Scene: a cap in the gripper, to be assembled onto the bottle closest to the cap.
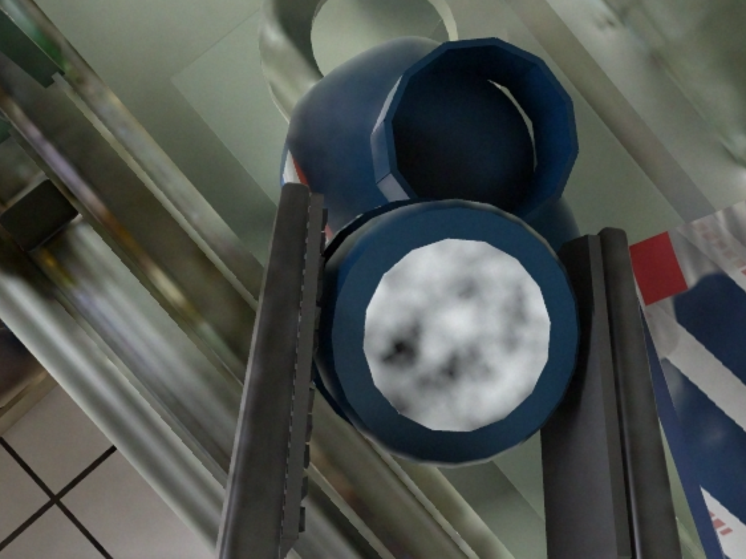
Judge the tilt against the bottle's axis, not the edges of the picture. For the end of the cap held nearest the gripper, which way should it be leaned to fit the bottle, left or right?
left
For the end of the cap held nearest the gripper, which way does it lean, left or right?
right
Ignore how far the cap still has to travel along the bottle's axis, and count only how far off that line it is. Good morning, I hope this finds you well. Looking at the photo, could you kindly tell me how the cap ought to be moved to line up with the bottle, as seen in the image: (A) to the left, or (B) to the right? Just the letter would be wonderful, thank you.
B
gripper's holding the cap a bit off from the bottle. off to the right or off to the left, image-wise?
to the left
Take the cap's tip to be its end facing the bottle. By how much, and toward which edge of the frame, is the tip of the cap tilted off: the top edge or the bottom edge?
1.8° toward the top edge
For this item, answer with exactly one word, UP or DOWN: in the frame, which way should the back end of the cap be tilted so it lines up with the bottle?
UP
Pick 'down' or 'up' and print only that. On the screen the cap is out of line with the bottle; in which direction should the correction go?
up
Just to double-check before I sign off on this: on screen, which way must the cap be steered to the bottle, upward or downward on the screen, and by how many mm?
Upward, 32.9 mm
